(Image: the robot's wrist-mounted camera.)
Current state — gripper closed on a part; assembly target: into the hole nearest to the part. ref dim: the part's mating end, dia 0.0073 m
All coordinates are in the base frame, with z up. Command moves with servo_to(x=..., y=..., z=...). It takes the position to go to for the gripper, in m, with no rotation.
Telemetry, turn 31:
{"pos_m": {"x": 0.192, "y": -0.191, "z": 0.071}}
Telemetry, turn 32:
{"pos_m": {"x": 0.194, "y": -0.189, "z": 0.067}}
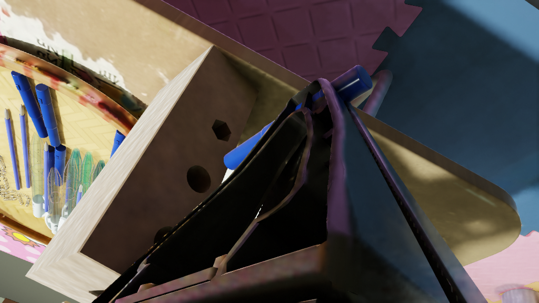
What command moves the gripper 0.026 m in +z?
servo_to(x=0.194, y=-0.189, z=0.093)
